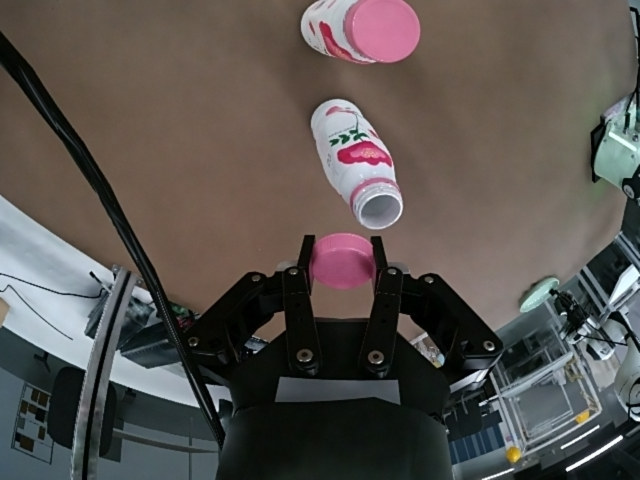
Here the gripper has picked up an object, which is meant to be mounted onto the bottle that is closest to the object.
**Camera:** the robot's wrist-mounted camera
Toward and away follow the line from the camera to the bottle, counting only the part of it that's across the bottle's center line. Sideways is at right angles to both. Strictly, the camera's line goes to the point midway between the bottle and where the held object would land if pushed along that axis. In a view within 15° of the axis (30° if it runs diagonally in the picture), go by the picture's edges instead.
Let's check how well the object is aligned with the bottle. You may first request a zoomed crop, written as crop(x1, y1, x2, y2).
crop(210, 180, 420, 390)
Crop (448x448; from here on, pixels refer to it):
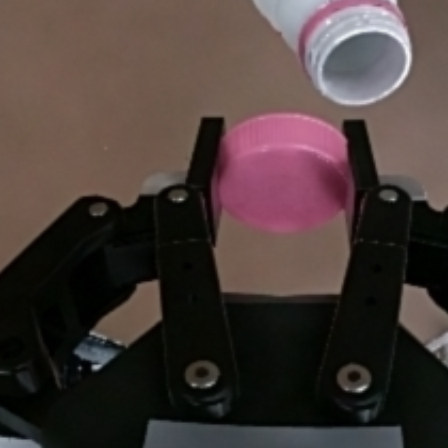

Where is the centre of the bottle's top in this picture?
(364, 68)

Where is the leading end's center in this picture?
(284, 163)

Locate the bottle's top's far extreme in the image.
(374, 102)

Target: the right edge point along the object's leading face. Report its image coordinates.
(351, 149)

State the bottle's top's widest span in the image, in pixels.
99

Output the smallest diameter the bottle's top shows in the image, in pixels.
74

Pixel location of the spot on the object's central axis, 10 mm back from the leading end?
(283, 189)

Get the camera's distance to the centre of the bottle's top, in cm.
20.9 cm

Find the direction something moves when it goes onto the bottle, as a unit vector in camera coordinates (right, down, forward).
[-0.12, -0.68, 0.72]

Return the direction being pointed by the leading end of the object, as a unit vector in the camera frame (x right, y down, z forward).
[0.06, -0.70, 0.71]

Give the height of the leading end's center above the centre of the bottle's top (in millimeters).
35.8

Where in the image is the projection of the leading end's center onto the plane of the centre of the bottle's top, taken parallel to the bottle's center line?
(264, 87)

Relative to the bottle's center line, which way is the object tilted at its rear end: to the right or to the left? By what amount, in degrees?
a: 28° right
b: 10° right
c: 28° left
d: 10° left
d

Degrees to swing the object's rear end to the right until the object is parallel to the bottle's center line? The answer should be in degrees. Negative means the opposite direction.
10

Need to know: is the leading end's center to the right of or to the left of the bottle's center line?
Left

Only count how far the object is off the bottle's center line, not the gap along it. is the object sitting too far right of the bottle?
no

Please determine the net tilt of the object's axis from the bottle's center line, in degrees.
11
